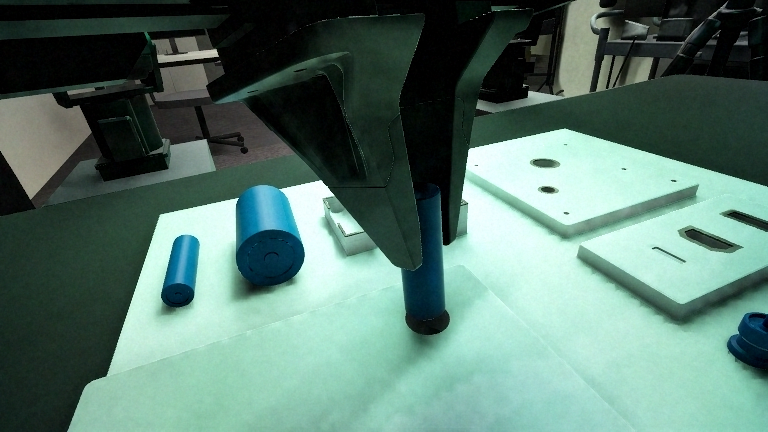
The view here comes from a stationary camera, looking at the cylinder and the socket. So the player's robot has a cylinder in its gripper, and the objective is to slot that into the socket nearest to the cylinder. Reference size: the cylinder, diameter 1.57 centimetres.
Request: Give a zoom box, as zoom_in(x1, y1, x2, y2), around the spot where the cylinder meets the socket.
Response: zoom_in(290, 90, 540, 340)
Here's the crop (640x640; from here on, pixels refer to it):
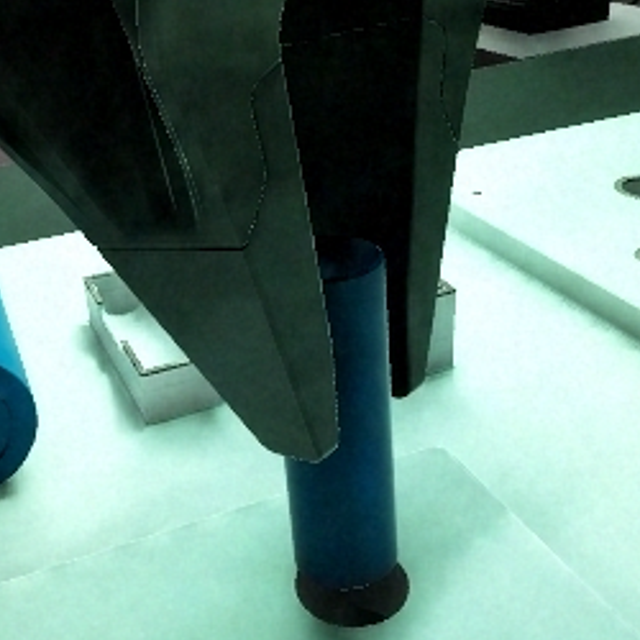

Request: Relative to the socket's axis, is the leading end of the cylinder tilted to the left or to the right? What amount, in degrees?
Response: 2.5° right

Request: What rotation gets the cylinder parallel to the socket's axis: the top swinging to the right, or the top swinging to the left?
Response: right

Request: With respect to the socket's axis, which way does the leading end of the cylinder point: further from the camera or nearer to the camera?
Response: nearer

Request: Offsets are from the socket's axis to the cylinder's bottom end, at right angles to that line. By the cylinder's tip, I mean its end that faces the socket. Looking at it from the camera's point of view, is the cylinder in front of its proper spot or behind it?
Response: behind
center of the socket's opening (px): x=351, y=583
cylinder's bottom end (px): x=345, y=555
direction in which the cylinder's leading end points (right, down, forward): [0.11, 0.90, 0.43]
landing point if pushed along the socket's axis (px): x=346, y=567
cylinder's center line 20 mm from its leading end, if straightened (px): x=343, y=449
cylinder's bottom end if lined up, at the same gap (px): x=351, y=571
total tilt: 4.0°
